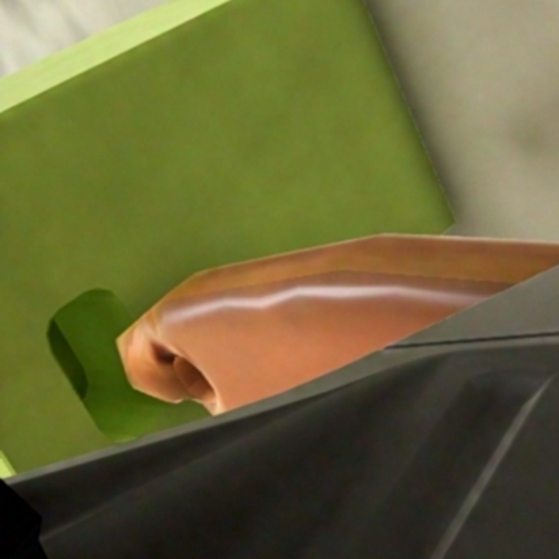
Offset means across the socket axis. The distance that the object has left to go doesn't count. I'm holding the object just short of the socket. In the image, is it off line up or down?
up
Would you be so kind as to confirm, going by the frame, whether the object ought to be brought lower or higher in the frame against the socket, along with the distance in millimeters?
Lower, 3 mm
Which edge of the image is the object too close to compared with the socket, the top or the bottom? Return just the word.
top
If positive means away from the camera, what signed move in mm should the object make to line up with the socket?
+3 mm
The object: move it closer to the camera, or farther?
Farther
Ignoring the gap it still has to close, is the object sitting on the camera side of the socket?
Yes
